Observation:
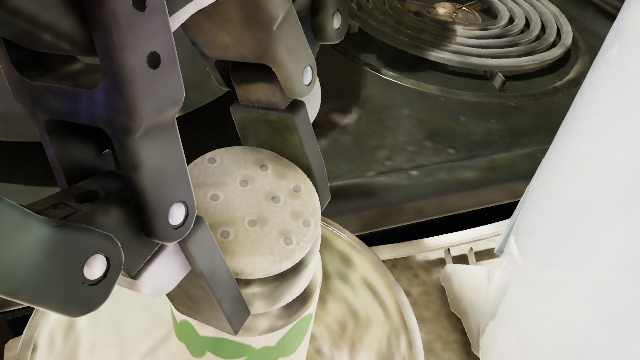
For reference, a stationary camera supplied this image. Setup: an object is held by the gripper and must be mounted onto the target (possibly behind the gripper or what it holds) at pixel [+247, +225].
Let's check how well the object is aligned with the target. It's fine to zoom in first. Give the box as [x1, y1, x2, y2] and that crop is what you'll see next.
[150, 80, 410, 340]
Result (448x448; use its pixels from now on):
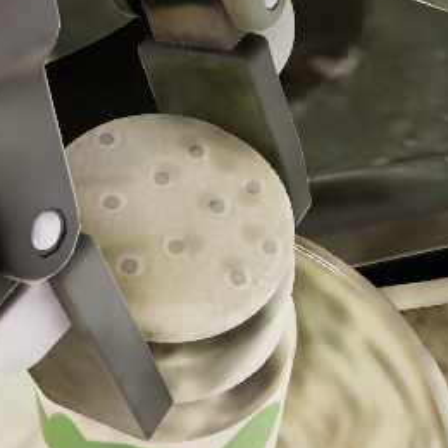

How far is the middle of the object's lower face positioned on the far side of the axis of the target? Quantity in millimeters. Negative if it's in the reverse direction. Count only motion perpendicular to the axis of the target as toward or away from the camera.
0.3

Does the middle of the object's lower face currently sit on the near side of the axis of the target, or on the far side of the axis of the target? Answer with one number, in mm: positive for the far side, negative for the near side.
0.3

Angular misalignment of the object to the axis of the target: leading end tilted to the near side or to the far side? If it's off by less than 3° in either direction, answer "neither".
far side

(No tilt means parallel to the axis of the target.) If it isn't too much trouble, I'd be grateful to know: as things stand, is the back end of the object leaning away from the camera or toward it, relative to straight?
Toward

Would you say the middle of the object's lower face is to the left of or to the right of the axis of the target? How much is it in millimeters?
left, 0.3 mm

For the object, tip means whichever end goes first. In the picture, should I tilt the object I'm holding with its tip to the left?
No

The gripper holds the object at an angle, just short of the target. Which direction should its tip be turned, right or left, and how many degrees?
Right, 7 degrees
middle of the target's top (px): [168, 251]
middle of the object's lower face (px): [166, 229]
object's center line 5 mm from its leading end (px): [170, 211]
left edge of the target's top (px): [34, 250]
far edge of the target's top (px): [169, 162]
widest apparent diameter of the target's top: 259 px
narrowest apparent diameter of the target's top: 195 px
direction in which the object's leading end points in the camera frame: [-0.24, 0.57, 0.78]
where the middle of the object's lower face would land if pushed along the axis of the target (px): [165, 249]
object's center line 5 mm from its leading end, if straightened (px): [166, 206]
